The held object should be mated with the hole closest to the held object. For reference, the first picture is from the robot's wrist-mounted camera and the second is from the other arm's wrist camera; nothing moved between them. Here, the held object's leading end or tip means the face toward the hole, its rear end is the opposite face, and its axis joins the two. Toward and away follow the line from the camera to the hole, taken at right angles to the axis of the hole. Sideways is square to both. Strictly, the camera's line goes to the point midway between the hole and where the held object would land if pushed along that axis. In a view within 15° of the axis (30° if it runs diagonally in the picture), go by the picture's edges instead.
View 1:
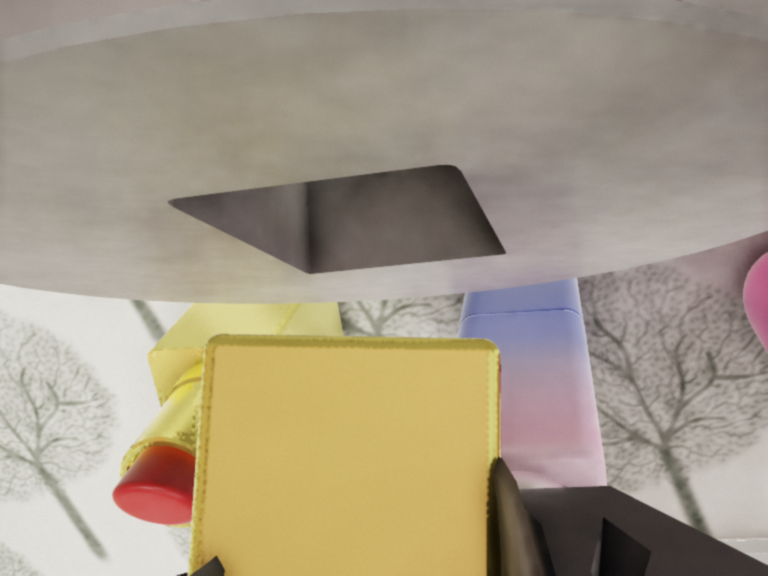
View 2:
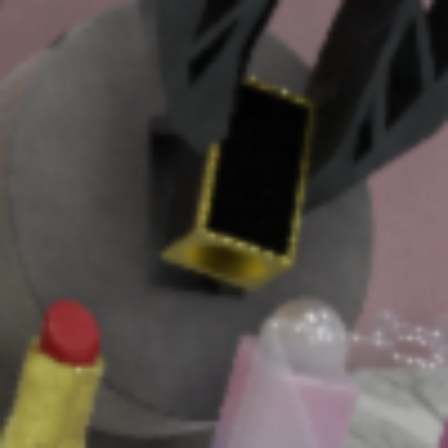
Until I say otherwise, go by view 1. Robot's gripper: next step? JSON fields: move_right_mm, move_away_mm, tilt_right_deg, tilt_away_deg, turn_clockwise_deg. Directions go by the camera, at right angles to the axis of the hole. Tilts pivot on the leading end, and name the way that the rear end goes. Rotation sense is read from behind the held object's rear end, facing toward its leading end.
{"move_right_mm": 0.7, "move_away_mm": 0.0, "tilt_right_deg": 5, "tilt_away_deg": 3, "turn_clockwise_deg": -12}
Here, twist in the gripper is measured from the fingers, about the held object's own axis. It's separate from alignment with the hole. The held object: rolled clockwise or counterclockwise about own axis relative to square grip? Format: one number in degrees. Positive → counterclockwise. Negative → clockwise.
2
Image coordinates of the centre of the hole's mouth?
(364, 232)
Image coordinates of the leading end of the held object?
(363, 364)
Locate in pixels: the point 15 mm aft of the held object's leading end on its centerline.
(358, 538)
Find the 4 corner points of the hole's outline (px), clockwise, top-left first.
(160, 200), (456, 162), (507, 254), (308, 274)
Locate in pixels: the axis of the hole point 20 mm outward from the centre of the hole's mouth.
(377, 453)
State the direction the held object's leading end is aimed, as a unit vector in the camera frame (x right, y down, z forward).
[0.02, -0.97, 0.22]
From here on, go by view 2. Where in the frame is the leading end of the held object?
(219, 194)
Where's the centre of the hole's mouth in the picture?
(197, 206)
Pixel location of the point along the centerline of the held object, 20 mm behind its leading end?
(256, 166)
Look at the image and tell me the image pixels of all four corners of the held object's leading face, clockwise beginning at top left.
(185, 99), (277, 133), (252, 291), (158, 257)
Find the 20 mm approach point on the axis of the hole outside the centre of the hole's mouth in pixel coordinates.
(239, 188)
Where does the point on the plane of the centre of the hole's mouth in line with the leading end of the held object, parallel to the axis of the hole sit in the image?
(194, 205)
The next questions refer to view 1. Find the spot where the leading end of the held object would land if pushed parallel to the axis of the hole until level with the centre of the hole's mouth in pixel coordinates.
(356, 232)
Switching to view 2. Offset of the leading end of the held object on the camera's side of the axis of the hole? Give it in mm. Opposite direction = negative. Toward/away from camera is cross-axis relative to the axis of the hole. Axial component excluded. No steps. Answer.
0.6
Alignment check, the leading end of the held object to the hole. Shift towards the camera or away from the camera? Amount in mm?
Away, 0.6 mm
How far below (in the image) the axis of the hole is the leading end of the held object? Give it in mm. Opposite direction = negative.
-0.5
